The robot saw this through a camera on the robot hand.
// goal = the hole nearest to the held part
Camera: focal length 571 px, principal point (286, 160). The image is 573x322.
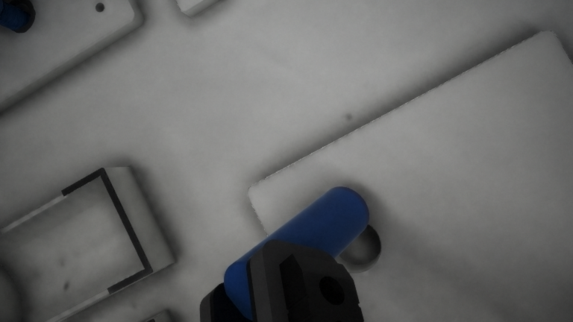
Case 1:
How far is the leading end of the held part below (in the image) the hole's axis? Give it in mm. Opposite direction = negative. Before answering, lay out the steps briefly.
Leading end at (345, 210), hole at (353, 246)
Gap along the axis ≈ 7.1 mm
Pushed straight in, it lands at (348, 208)
Its miss has a component of 37.5 px up in the image
Scale that way ≈ 3.18 px/mm
Offset = 37.5 / 3.18 = 11.8 mm
Final answer: -11.8
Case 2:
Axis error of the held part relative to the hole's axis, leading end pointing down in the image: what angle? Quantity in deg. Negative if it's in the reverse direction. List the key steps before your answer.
Leading end at (345, 210)
20 mm back along its center line: (313, 238)
If it were straight, that would be at (337, 217)
The difference has a component of 22.6 px down in the image
At about 3.68 px/mm, that's 22.6 / 3.68 = 6.1 mm
Its rear end leans asin(6.1 / 20) = 18° that way, so its leading end points up in the image
Final answer: -18
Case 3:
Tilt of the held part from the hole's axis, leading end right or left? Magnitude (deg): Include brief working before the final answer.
Leading end at (345, 210)
20 mm back along its center line: (313, 238)
If it were straight, that would be at (337, 217)
The difference has a component of 25.0 px left
At about 3.66 px/mm, that's 25.0 / 3.66 = 6.8 mm
Its rear end leans asin(6.8 / 20) = 20° that way, so its leading end points right
Final answer: right, 20°
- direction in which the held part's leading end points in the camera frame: [0.52, -0.31, 0.80]
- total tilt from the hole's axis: 27°
